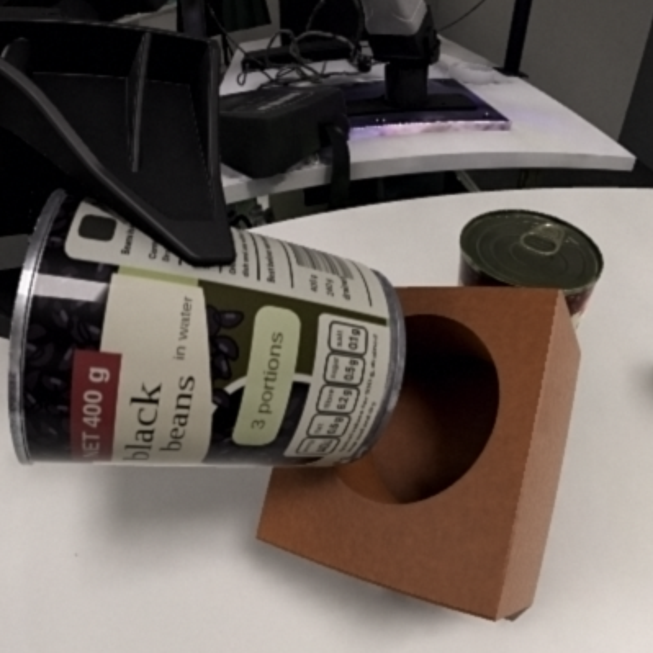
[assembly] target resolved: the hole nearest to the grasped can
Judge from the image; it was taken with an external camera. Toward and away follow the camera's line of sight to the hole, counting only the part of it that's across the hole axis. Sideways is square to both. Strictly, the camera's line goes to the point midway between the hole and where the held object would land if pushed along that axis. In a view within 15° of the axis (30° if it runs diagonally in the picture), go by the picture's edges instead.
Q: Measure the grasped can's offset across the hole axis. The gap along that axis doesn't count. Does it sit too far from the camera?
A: Yes.

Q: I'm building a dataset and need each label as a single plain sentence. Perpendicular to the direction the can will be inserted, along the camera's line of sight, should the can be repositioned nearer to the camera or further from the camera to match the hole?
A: It should be repositioned nearer to the camera.

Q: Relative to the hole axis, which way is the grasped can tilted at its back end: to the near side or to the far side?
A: far side

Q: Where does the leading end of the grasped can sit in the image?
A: (343, 364)

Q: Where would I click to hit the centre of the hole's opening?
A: (402, 403)

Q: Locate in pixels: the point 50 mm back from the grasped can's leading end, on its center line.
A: (210, 346)

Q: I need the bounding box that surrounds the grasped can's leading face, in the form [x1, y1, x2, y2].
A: [300, 268, 406, 463]

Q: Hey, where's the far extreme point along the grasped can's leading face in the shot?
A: (308, 331)

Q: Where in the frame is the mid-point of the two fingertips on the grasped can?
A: (177, 350)

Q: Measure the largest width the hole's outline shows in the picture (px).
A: 200 px

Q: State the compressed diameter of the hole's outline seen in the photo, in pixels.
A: 166 px

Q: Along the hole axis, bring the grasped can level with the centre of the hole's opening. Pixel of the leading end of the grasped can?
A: (368, 381)

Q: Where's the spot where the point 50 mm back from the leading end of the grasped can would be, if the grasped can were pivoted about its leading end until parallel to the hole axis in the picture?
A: (248, 298)

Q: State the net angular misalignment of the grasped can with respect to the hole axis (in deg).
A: 26°
